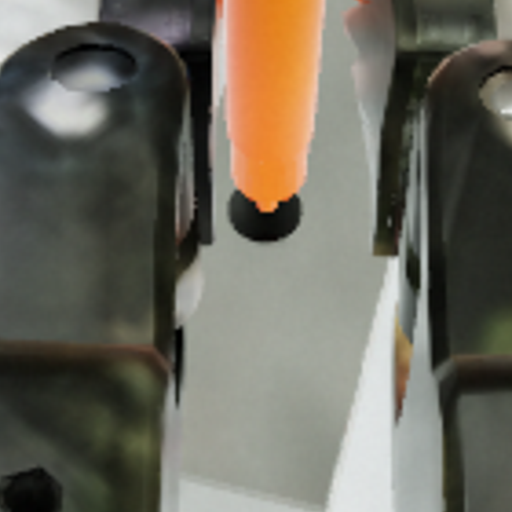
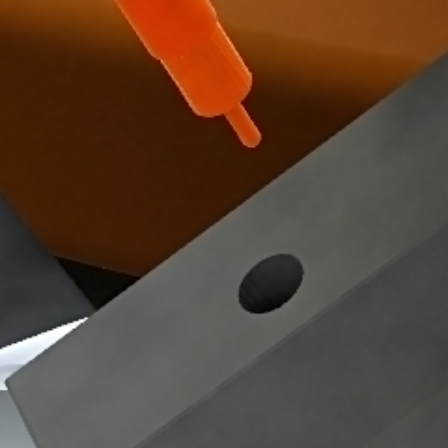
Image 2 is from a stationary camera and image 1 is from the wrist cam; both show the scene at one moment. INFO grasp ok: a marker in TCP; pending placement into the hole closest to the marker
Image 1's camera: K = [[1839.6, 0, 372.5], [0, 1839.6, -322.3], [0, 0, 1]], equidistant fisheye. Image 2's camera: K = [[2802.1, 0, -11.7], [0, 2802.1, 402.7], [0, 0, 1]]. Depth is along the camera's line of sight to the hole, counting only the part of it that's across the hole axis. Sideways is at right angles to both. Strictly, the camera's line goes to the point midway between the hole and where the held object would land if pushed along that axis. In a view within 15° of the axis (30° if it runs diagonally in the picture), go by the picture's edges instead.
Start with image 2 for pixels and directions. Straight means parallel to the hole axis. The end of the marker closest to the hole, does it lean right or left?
It leans left.
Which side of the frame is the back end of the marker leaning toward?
Right
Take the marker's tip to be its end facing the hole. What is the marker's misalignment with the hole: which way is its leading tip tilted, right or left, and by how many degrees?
Left, 4 degrees
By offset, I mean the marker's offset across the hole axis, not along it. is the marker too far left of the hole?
no
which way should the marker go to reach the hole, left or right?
left
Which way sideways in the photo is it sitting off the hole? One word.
right
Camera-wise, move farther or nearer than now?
Nearer
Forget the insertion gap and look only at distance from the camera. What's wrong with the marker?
Too far from the camera.
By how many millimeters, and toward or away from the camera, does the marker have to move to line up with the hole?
2 mm toward the camera.
